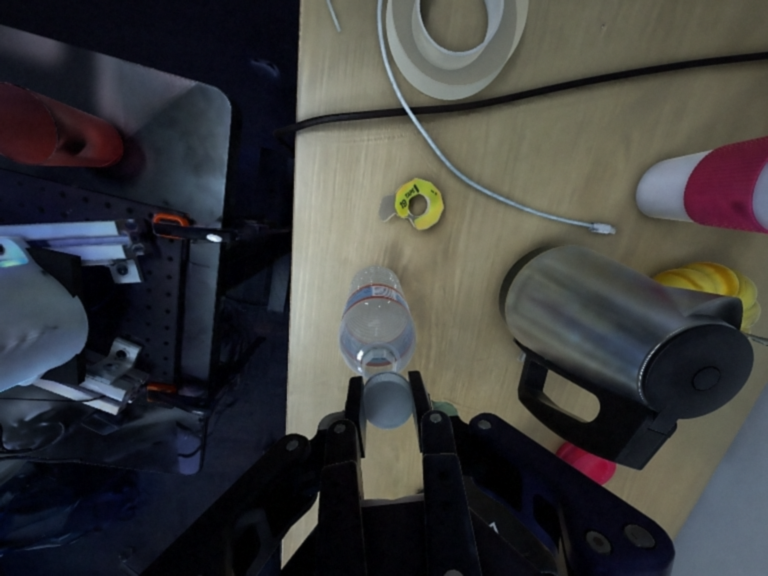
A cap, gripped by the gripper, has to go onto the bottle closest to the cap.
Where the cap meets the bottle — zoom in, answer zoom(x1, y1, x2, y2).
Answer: zoom(330, 320, 440, 430)
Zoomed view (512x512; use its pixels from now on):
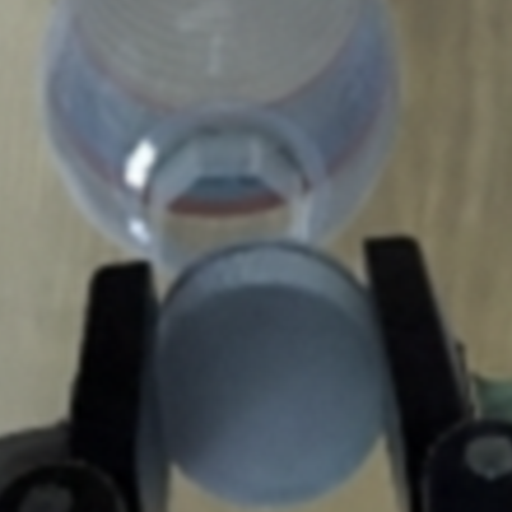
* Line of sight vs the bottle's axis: 33°
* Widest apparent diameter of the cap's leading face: 235 px
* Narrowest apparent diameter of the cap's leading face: 226 px
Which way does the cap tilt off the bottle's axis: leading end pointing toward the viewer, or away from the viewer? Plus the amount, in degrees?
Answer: Away, 13°
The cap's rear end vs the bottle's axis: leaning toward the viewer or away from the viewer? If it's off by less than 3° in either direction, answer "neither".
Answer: Toward
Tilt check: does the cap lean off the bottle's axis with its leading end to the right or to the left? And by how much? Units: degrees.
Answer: Right, 1°
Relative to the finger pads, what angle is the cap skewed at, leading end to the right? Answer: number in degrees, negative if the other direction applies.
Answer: 0
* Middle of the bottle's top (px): (228, 235)
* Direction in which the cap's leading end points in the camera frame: [-0.01, -0.07, 1.00]
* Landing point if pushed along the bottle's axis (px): (257, 230)
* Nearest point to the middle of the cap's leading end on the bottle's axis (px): (233, 355)
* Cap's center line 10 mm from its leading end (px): (268, 387)
